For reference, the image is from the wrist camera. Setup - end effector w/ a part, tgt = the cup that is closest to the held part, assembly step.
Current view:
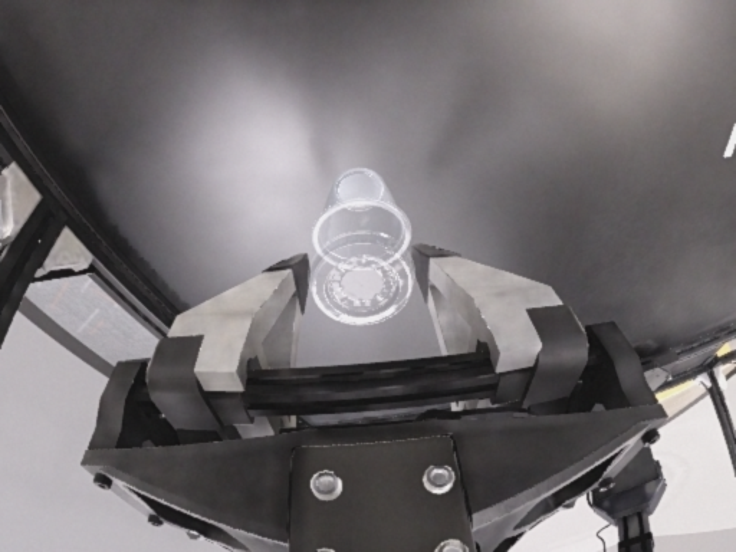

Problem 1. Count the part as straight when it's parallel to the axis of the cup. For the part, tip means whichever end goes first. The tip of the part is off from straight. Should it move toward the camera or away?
toward
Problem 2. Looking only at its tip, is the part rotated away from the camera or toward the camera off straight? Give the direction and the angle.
Away from the camera, 15°
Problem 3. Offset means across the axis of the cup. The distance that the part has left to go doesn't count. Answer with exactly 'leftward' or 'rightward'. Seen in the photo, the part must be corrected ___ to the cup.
rightward
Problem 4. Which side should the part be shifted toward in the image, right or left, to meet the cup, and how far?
Right, 1.2 mm
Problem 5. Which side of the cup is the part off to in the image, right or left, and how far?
Left, 1.2 mm
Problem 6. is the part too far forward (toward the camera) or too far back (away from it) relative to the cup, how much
too far back, 12.5 mm
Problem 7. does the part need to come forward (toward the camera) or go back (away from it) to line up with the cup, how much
forward, 12.5 mm
